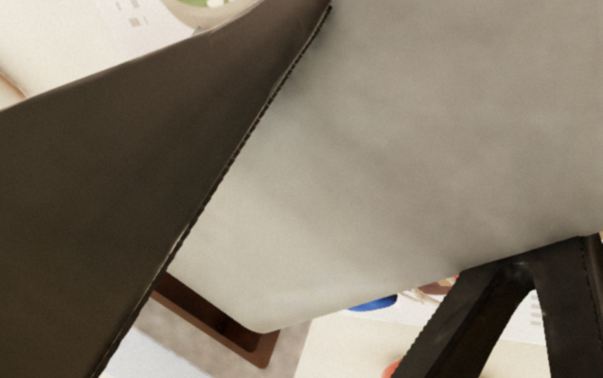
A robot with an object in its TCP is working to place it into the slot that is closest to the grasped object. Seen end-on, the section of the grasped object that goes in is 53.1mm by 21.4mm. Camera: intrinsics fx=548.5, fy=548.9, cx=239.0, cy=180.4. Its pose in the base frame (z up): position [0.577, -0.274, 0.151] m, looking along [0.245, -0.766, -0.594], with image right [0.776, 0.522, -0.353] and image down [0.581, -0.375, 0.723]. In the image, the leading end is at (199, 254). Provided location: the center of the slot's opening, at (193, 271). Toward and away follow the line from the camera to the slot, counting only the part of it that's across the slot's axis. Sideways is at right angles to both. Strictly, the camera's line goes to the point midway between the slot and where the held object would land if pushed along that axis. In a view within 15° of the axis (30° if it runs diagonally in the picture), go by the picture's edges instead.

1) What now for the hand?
Roll the object 2 degrees counterclockwise, as seen from its tail end. Move the object 3.2 mm toward the bottom of the picture and 2.0 mm to the near side. Then guide it straight in.

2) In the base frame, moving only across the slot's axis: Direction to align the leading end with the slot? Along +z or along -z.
+z

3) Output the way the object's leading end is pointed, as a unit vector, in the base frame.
[0.03, -1.00, 0.00]

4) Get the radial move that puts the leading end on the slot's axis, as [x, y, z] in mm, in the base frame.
[1.8, 0.0, 3.4]

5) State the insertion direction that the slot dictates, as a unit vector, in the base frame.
[0.00, -1.00, 0.00]

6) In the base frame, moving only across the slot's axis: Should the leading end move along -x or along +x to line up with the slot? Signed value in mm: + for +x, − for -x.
1.8
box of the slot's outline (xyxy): [92, 186, 278, 356]
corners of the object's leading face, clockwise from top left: (146, 176), (278, 274), (252, 335), (107, 231)
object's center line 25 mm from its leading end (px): (243, 225)
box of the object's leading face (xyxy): [107, 176, 278, 335]
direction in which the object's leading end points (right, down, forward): [-0.50, 0.39, 0.77]
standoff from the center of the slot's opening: 3.4 mm
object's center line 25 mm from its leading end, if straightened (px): (246, 227)
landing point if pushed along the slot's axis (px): (193, 258)
